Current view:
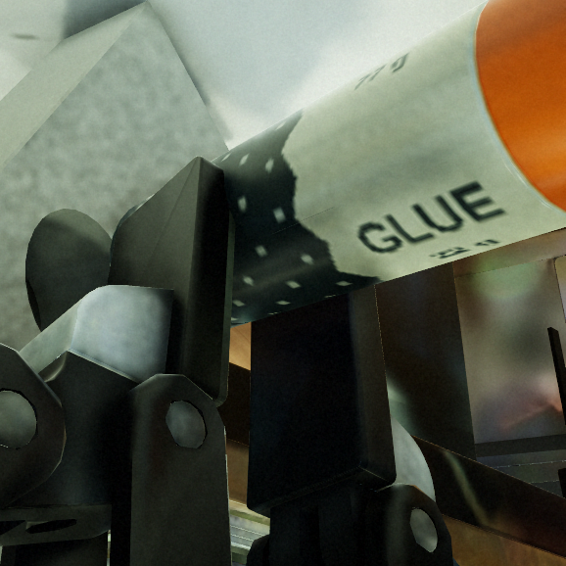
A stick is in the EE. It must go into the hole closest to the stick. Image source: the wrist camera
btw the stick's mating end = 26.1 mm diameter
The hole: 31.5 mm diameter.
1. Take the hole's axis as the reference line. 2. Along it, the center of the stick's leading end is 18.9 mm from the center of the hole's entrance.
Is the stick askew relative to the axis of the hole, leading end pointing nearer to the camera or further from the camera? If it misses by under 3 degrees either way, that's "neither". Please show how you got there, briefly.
If it were straight, the stick would be seen about 59° from end-on
It's seen about 37° from end-on
Its rear end leans 59 - 37 = 22° nearer to the camera, so its leading end points further from the camera
So: Further
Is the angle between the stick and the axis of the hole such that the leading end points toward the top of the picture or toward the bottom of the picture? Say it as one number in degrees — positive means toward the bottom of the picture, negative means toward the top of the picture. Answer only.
6
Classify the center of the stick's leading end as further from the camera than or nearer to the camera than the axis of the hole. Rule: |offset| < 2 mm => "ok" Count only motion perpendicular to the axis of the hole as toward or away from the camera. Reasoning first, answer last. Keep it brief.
Leading end at (171, 268), hole at (84, 290)
Gap along the axis ≈ 18.9 mm
Pushed straight in, it lands at (88, 291)
Its miss has a component of 3.9 px further from the camera
Scale that way ≈ 3.23 px/mm
Offset = 3.9 / 3.23 = 1.2 mm
So: ok
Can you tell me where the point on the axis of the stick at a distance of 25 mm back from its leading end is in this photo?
(261, 227)
